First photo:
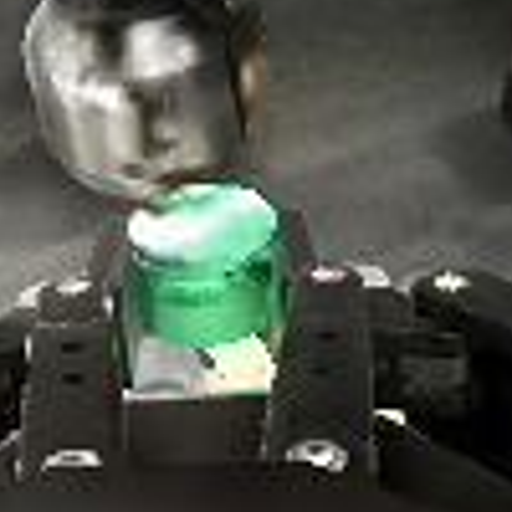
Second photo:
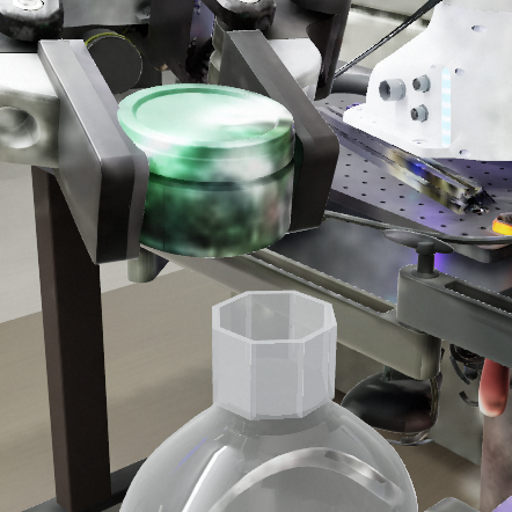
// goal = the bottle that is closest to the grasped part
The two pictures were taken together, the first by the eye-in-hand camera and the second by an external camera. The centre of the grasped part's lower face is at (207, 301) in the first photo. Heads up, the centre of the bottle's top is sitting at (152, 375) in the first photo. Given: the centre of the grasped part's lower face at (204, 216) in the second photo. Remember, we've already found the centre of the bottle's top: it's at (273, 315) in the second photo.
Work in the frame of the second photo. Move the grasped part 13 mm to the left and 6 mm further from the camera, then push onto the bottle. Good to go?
No. That move goes the wrong way. Swing the grasped part's tail end 3 deg to the left and 7 deg further from the camera, pivoting on its bottom. Shift the grasped part 13 mm to the right and 6 mm further from the camera. Then push it straight on.
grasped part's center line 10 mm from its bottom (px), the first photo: (203, 263)
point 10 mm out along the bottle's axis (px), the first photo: (147, 347)
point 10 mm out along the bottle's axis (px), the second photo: (274, 268)
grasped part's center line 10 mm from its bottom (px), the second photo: (206, 165)
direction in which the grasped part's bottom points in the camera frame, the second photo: [-0.14, 0.88, 0.45]
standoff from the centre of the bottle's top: 23 mm
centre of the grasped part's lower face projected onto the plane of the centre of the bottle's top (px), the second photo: (205, 330)
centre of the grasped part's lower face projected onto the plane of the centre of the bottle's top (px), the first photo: (213, 369)

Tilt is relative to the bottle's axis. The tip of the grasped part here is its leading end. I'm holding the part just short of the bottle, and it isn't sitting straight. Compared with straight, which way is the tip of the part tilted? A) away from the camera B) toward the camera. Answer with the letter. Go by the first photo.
B

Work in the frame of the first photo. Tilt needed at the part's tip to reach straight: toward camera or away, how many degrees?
Away, 7°

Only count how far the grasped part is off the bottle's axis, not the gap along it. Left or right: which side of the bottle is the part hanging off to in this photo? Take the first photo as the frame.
right

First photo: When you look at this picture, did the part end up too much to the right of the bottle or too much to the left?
right
